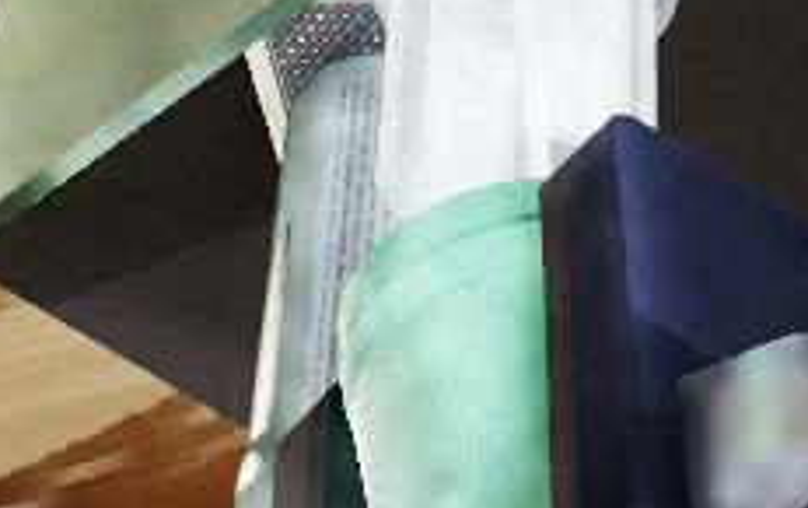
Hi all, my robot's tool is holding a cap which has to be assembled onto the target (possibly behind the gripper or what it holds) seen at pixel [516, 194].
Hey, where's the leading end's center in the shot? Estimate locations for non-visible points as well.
(512, 298)
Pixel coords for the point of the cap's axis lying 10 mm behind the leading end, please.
(542, 411)
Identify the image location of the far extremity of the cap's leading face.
(517, 404)
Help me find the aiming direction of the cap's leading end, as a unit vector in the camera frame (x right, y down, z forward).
[-0.21, -0.67, 0.71]
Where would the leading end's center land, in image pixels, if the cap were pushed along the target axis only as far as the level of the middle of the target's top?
(515, 196)
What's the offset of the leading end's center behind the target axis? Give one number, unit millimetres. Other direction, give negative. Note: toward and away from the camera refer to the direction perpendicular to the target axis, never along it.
+0.3
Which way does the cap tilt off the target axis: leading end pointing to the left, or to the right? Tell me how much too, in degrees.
left, 13.4°
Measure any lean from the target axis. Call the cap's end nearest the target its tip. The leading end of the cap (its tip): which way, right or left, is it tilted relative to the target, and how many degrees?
Left, 13.4°
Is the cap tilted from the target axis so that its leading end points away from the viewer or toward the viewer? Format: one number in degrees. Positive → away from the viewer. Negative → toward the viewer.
+13.2
